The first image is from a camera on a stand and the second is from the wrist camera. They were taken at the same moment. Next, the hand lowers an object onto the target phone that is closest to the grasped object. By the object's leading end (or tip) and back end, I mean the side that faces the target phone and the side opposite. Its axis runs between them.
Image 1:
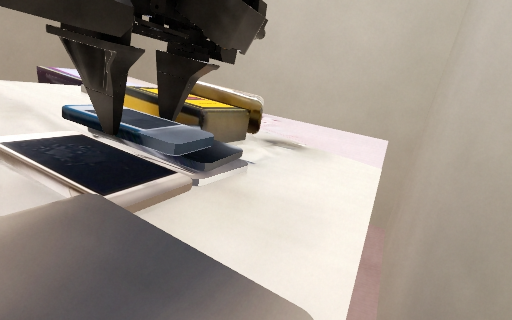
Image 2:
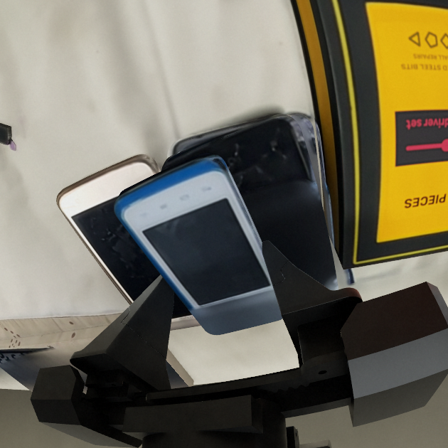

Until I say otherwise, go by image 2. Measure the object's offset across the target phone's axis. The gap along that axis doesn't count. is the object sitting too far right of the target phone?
no
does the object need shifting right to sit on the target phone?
yes
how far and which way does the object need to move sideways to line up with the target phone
32.7 mm right
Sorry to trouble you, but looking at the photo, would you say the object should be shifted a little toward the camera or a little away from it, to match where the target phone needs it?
toward
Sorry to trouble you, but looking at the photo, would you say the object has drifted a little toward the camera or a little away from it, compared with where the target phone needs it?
away
